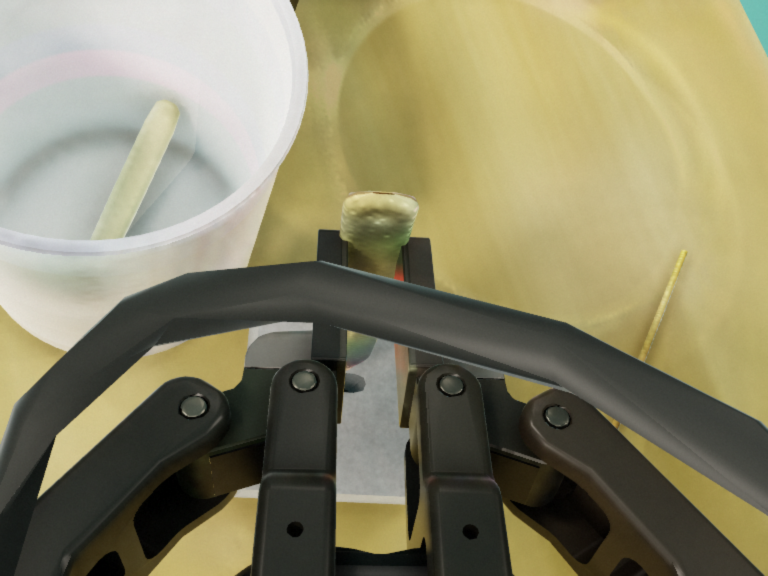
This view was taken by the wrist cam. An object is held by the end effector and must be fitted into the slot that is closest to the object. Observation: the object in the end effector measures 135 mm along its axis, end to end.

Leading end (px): [346, 370]
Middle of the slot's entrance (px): [341, 382]
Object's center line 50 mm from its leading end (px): [355, 327]
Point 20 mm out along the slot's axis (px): [353, 371]
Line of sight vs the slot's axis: 16 degrees
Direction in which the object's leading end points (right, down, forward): [-0.11, 0.36, 0.93]
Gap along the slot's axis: 4.5 mm
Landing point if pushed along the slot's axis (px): [343, 373]

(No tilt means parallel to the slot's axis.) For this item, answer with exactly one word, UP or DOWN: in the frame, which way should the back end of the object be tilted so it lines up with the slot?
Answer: DOWN

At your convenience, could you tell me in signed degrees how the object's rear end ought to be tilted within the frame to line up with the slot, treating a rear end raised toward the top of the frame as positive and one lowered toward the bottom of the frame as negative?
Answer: -2°

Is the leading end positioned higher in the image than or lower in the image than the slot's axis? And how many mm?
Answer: Higher, 3.5 mm

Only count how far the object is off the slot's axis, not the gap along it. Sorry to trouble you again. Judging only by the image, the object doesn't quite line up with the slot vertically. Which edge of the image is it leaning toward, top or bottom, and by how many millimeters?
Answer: Top, 3.5 mm

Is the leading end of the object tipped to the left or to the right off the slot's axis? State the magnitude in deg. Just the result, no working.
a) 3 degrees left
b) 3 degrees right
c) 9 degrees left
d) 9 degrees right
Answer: d

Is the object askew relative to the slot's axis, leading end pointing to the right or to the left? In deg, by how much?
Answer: Right, 9 degrees
